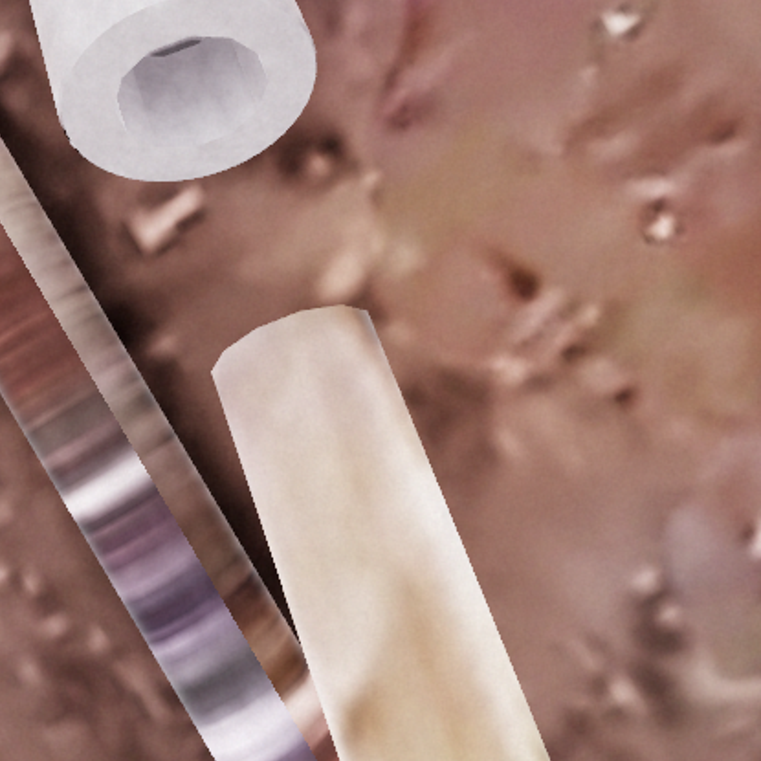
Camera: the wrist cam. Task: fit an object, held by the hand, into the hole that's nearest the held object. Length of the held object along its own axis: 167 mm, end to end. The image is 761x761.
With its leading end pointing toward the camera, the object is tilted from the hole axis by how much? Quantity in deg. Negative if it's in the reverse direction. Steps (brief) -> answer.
If it were straight, the object would be seen about 60° from end-on
It's seen about 68° from end-on
Its back end leans 68 - 60 = 8° away from the camera, so its leading end points toward the camera
Answer: 8

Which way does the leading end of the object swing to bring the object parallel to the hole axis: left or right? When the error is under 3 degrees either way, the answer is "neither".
neither

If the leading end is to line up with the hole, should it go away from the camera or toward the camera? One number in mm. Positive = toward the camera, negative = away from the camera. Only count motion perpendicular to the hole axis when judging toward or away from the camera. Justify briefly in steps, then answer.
Leading end at x=293, y=348, hole at x=192, y=94
Gap along the axis ≈ 37.8 mm
Pushed straight in, it lands at x=206, y=103
Its miss has a component of 13.0 px away from the camera
Scale that way ≈ 5.43 px/mm
Offset = 13.0 / 5.43 = 2.4 mm
Answer: 2.4
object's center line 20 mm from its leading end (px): x=356, y=521
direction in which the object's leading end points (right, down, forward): [-0.35, -0.83, 0.44]
